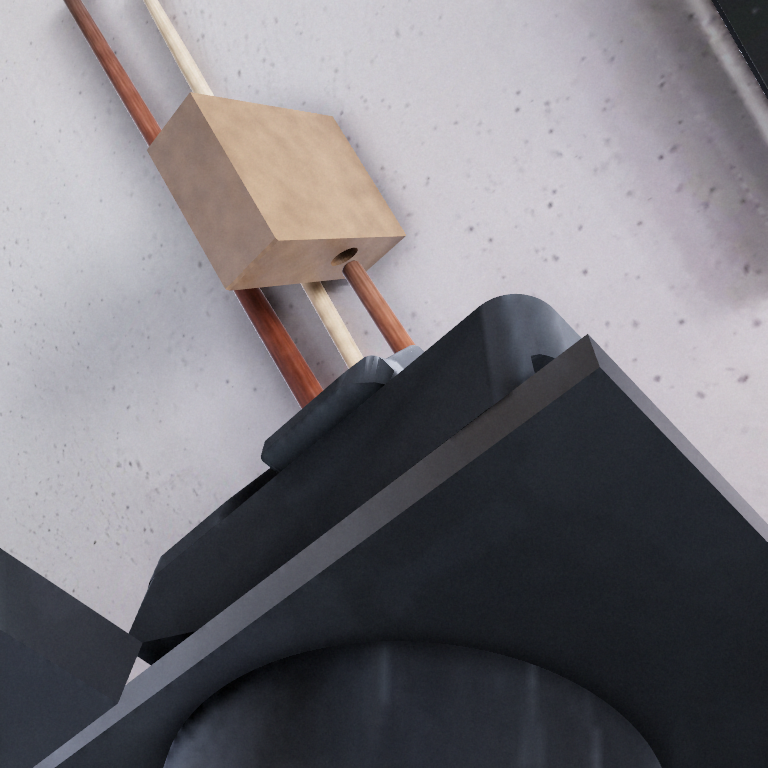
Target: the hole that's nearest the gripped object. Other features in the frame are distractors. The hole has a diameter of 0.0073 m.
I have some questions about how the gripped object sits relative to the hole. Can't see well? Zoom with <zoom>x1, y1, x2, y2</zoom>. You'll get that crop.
<zoom>280, 220, 420, 360</zoom>
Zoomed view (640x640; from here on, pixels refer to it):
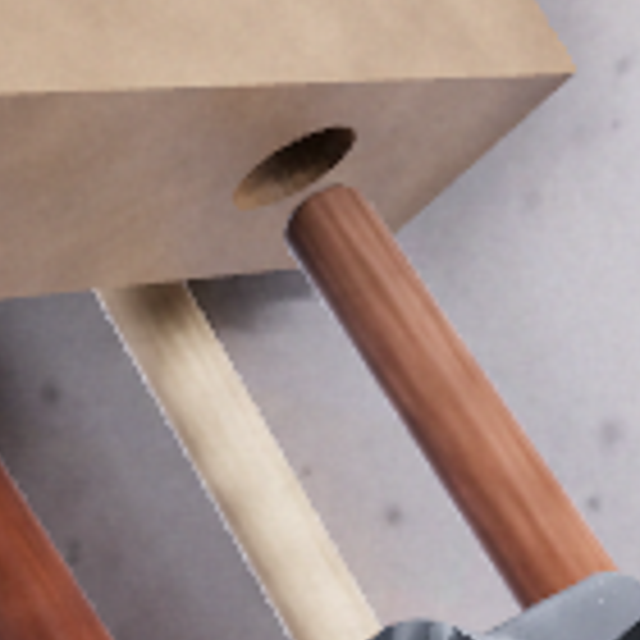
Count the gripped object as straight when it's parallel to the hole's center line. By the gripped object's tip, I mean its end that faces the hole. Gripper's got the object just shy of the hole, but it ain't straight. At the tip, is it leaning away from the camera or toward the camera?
Away
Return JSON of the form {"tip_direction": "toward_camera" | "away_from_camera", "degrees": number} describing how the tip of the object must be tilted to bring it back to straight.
{"tip_direction": "toward_camera", "degrees": 5}
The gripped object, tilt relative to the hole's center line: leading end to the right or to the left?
left
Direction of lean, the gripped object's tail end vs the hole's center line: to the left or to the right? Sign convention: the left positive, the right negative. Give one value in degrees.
-2
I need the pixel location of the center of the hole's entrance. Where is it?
x=294, y=168
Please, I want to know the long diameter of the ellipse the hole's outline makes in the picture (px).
141 px
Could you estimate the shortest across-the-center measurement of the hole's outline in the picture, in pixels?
46 px
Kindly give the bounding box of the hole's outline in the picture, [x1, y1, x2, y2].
[232, 125, 355, 209]
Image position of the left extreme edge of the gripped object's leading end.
x=277, y=232
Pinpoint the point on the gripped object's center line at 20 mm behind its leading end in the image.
x=520, y=516
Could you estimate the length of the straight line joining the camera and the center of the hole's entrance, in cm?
19.1 cm
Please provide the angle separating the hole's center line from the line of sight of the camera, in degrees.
71°
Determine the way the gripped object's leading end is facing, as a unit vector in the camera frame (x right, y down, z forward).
[-0.52, -0.81, 0.26]
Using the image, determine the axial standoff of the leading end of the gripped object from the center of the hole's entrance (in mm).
2 mm
